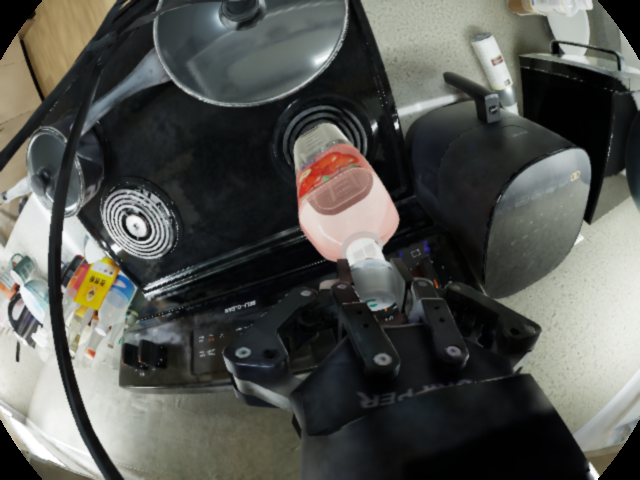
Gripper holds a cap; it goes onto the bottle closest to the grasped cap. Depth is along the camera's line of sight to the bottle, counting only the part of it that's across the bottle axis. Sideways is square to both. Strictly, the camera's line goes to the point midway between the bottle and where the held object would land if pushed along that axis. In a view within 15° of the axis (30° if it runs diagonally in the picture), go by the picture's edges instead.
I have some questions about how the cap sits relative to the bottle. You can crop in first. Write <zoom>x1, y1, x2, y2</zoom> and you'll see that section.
<zoom>320, 230, 420, 330</zoom>
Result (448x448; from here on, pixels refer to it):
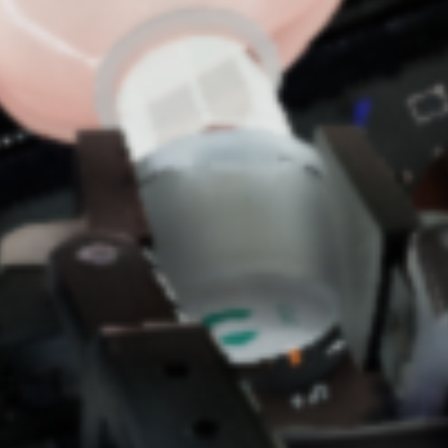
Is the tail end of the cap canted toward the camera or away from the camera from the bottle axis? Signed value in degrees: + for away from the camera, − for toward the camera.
11.4
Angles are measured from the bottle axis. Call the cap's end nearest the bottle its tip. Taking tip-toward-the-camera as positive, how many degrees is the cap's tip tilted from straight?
11.4 degrees
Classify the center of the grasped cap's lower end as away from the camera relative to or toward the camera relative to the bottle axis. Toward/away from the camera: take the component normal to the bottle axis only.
Toward
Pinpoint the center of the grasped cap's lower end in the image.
(222, 184)
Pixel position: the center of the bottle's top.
(220, 178)
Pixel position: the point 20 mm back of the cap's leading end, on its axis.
(237, 306)
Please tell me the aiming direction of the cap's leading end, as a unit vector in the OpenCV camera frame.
[0.00, -0.78, 0.62]
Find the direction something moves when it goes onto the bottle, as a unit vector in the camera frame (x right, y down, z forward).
[-0.11, -0.60, 0.79]
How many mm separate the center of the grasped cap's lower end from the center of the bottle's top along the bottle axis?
6.5 mm
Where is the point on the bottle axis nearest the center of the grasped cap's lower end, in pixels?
(230, 208)
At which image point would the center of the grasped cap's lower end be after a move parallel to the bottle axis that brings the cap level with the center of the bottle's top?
(212, 155)
